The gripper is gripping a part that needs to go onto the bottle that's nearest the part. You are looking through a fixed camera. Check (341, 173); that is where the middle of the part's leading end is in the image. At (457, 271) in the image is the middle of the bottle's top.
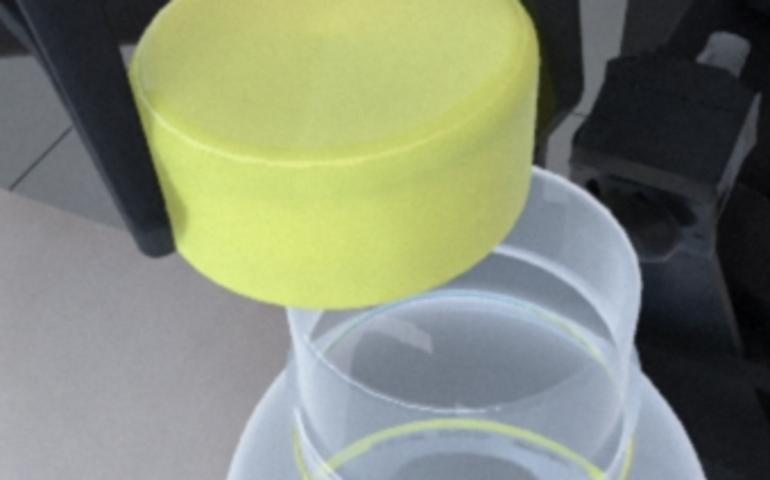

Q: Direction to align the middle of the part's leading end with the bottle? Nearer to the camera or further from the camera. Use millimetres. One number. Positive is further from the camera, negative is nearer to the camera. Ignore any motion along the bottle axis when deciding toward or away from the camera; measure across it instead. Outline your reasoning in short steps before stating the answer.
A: Bottom at (341, 173), bottle at (457, 271)
Gap along the axis ≈ 3.6 mm
Pushed straight on, it lands at (343, 196)
Its miss has a component of 81.8 px further from the camera
Scale that way ≈ 6.52 px/mm
Offset = 81.8 / 6.52 = 12.5 mm
So: -12.5
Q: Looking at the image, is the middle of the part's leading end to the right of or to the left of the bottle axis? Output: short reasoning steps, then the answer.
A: Bottom at (341, 173), bottle at (457, 271)
Gap along the axis ≈ 3.6 mm
Pushed straight on, it lands at (343, 196)
Its miss has a component of 109.1 px to the left
Scale that way ≈ 9.12 px/mm
Offset = 109.1 / 9.12 = 12.0 mm
So: Left
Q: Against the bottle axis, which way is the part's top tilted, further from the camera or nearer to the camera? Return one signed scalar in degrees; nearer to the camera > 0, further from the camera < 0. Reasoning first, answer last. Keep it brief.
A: If it were straight, the part would be seen about 48° from end-on
It's seen about 49° from end-on
Its top leans 49 - 48 = 1° further from the camera, so its bottom points nearer to the camera
So: -1
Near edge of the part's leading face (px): (341, 312)
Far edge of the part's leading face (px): (340, 66)
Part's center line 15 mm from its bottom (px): (329, 62)
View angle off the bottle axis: 42 deg
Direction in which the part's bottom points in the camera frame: [0.12, 0.69, 0.71]
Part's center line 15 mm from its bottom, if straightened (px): (328, 65)
